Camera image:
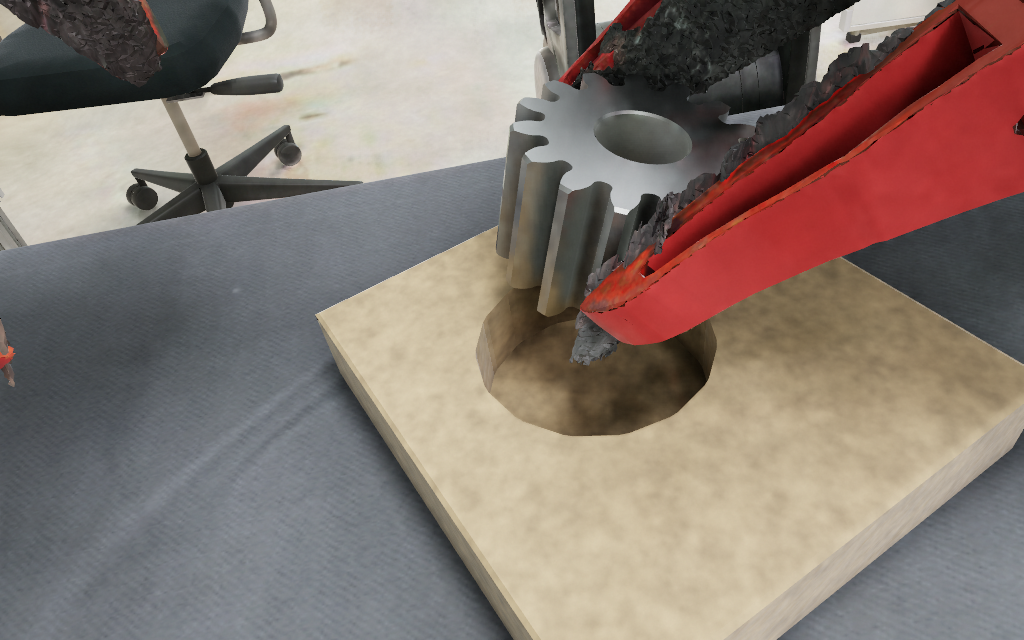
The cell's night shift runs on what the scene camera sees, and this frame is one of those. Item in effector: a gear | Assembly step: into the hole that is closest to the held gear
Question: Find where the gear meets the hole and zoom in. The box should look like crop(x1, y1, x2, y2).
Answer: crop(280, 0, 830, 550)
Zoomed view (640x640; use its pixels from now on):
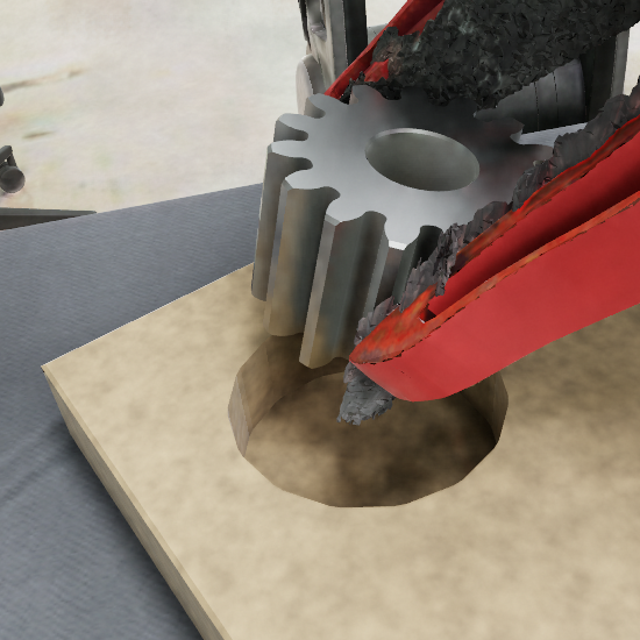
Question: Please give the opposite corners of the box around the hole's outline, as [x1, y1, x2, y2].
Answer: [228, 305, 506, 506]
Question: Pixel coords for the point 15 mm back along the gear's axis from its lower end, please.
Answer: [405, 220]
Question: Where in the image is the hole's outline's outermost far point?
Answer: [361, 305]
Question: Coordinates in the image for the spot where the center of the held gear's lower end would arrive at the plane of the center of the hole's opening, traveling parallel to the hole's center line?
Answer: [386, 340]
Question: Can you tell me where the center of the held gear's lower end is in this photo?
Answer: [385, 299]
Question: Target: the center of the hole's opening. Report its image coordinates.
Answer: [364, 395]
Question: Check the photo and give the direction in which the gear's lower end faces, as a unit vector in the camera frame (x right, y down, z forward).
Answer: [-0.10, 0.70, 0.71]
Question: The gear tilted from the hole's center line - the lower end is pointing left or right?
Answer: Left
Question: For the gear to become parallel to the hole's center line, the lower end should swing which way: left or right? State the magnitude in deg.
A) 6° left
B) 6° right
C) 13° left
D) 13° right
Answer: D
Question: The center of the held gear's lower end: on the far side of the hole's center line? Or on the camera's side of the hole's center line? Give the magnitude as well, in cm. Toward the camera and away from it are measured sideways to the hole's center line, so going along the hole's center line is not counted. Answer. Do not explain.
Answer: 1.2 cm to the far side
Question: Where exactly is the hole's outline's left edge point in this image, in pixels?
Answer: [228, 402]
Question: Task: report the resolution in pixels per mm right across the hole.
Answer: 6.5
